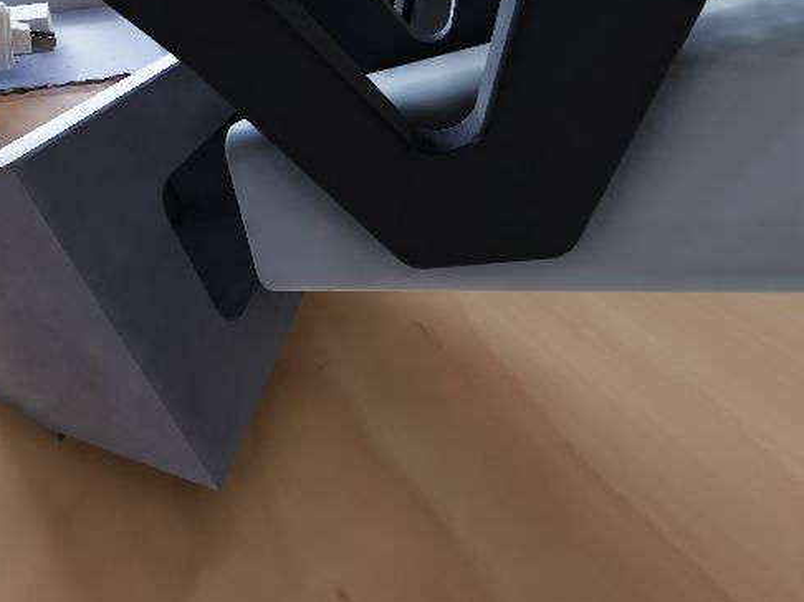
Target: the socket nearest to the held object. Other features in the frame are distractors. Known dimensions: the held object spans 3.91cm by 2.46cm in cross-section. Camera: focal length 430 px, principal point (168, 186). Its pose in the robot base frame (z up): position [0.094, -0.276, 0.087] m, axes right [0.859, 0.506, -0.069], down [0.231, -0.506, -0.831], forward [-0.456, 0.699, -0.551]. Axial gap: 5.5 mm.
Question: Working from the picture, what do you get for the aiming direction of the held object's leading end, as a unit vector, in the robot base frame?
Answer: [-0.93, -0.08, -0.36]

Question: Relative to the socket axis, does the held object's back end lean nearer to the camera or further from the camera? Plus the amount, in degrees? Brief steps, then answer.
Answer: If it were straight, the held object would be seen about 64° from end-on
It's seen about 70° from end-on
Its back end leans 70 - 64 = 6° further from the camera, so its leading end points nearer to the camera
So: Further, 6 deg

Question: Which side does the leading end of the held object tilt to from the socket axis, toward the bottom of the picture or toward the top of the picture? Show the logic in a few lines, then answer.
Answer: Leading end at (282, 177)
50 mm back along its center line: (745, 109)
If it were straight, that would be at (769, 80)
The difference has a component of 24.4 px toward the bottom of the picture
At about 10.15 px/mm, that's 24.4 / 10.15 = 2.4 mm
Its back end leans asin(2.4 / 50) = 3° that way, so its leading end points toward the top of the picture
So: Up

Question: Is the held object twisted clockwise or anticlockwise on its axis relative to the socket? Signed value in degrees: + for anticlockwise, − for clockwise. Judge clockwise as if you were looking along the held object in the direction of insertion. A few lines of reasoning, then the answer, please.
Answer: Across its leading end, its midline runs from (265, 106) to (298, 243)
Matched to the socket, that would run from (260, 110) to (301, 236)
So it's rolled about 11° clockwise
So: -11

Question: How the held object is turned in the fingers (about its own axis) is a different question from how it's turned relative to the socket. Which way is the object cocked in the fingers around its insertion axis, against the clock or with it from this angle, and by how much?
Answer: With the clock, 11°

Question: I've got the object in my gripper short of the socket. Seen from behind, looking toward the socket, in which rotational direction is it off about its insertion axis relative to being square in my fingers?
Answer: Clockwise

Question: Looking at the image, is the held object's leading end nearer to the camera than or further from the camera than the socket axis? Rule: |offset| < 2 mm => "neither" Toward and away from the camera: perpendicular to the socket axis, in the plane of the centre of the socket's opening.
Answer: Further

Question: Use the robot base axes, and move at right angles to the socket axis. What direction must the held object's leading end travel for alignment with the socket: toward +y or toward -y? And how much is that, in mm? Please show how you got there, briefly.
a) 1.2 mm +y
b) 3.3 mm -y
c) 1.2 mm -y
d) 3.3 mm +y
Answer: Move toward the bottom of the picture ≈ 1.7 mm, along [0.41, -0.43, -0.81]
Move further from the camera ≈ -2.9 mm, along [0.19, 0.90, -0.38]
y: 1.7 × -0.43 + -2.9 × 0.9 = -3.3 mm
So: b

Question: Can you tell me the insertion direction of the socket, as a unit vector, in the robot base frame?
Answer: [-0.89, 0.00, -0.45]

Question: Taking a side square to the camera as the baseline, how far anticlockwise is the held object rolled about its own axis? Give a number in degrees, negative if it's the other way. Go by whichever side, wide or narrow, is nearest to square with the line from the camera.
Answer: +14

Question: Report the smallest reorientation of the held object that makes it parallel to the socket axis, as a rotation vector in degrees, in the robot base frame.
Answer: [2, -5, -4]
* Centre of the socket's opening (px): (247, 194)
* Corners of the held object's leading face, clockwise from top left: (215, 131), (296, 91), (322, 205), (261, 302)
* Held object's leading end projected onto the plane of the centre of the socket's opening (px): (254, 183)
